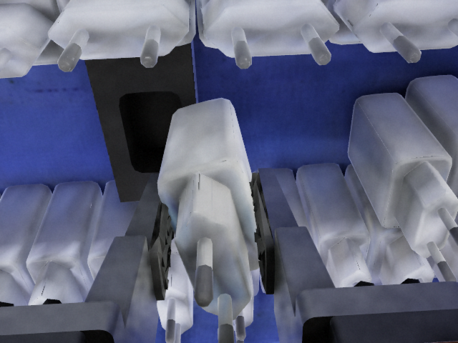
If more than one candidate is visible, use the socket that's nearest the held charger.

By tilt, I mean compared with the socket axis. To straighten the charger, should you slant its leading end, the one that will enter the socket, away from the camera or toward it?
toward
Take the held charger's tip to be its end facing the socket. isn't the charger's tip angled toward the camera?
no
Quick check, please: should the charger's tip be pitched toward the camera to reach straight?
Yes
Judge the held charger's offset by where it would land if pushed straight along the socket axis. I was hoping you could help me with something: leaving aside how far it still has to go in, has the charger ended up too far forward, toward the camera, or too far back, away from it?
forward
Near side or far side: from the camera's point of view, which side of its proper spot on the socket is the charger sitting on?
Near side
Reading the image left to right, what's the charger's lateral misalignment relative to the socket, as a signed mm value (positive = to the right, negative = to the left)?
+23.9 mm
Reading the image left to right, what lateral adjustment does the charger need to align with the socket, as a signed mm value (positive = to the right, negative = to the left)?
-23.9 mm
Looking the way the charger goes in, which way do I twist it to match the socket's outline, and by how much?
Clockwise, 12°
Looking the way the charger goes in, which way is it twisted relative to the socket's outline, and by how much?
Counterclockwise, 12°
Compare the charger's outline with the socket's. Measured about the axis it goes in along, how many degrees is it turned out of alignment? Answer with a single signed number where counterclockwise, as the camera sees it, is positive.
+12 degrees
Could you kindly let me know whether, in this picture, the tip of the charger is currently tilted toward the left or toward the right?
The tip is tilted toward the right.
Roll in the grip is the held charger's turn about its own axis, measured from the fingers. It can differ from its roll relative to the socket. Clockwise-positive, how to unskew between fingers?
+12°
